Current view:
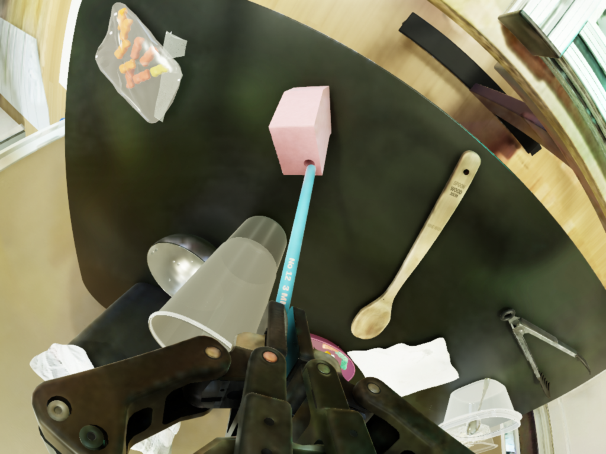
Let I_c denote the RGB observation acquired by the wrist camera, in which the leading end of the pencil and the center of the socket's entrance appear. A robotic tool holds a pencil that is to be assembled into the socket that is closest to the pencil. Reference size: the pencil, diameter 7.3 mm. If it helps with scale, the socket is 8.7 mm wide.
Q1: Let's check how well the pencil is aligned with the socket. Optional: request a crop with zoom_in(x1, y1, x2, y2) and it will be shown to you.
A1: zoom_in(260, 110, 360, 210)
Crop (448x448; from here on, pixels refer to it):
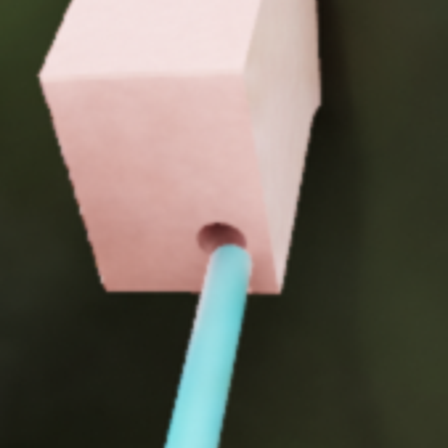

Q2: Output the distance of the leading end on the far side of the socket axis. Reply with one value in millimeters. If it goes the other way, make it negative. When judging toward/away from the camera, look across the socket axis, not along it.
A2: -0.5

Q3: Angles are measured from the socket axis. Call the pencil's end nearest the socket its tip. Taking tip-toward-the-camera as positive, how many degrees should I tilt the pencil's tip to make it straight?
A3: 9.7 degrees

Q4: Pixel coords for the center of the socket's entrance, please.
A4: x=221, y=241

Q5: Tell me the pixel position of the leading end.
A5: x=231, y=259

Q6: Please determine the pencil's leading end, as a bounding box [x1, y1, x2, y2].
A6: [210, 242, 253, 276]

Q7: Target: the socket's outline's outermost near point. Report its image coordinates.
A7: x=225, y=223

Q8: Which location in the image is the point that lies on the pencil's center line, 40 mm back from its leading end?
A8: x=197, y=417

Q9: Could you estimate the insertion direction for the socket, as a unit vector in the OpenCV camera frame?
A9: [0.17, -0.83, 0.53]

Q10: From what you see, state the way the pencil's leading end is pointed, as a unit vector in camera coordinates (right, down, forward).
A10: [0.15, -0.73, 0.67]

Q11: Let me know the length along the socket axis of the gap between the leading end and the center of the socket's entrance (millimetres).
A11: 4.3 mm

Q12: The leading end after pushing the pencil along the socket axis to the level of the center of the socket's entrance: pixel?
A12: x=235, y=242

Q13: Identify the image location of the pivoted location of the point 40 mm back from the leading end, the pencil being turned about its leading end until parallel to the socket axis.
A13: x=190, y=446
